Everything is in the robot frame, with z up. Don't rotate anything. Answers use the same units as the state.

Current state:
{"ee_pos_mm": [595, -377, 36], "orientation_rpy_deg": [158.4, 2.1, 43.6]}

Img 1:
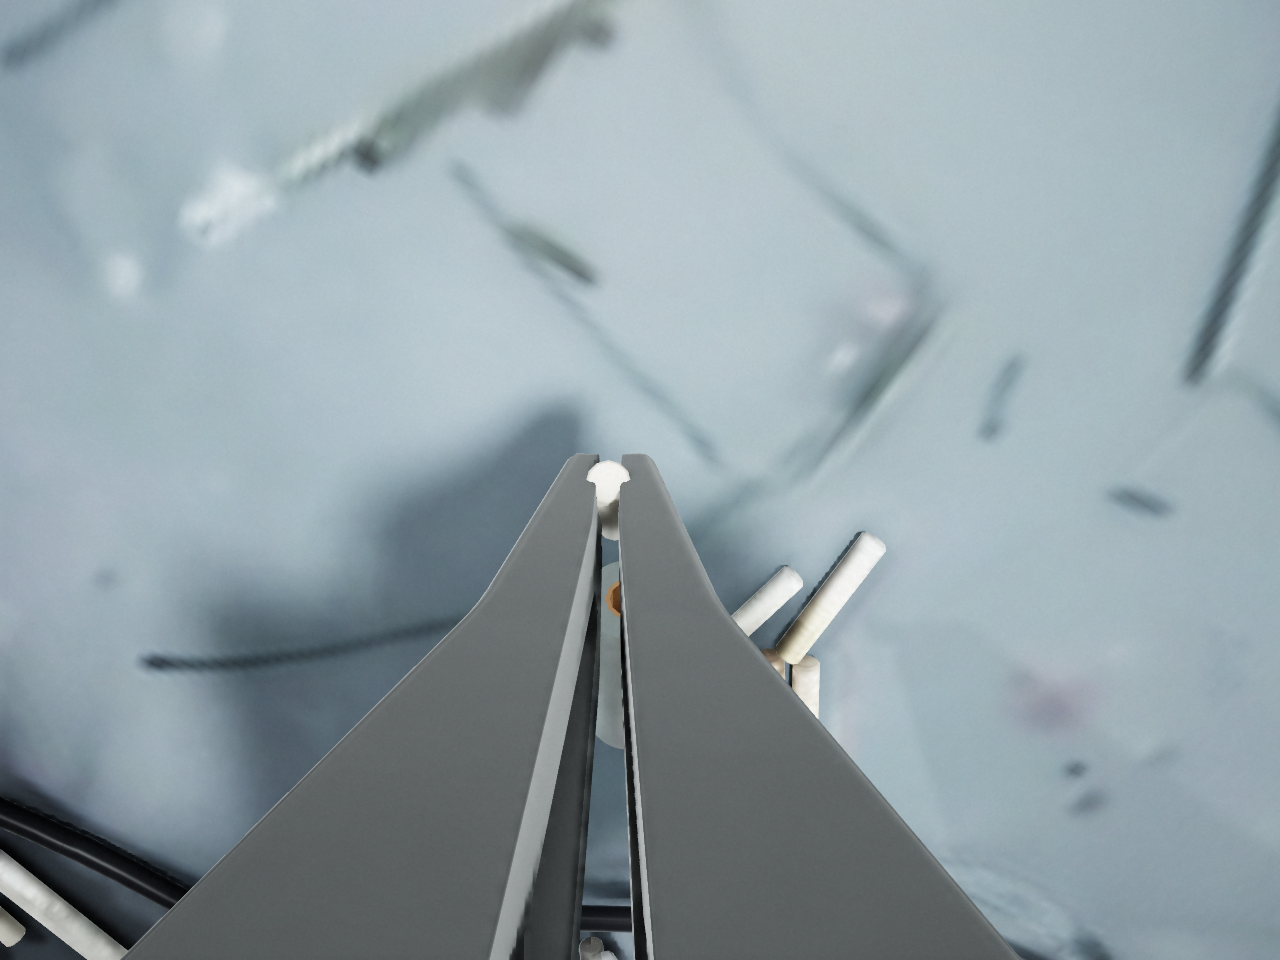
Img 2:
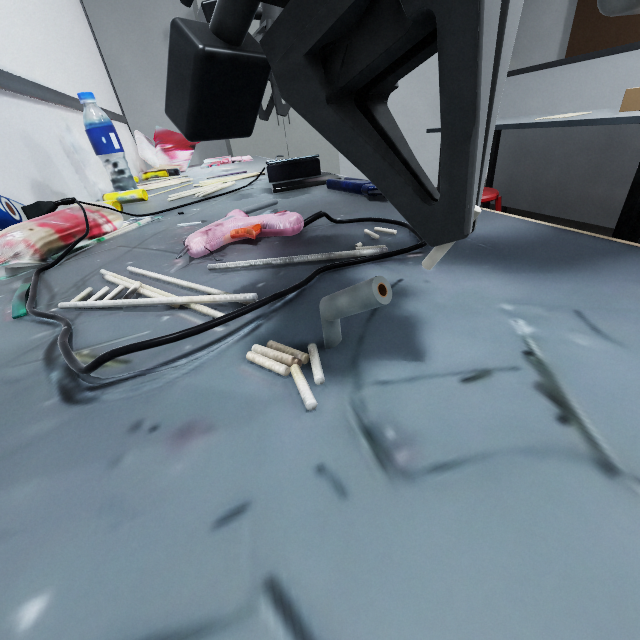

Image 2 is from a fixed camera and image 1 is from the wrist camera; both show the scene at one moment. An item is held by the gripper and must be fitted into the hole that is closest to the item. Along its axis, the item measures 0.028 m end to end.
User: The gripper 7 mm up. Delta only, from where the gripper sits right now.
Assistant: [0, 0, 7]
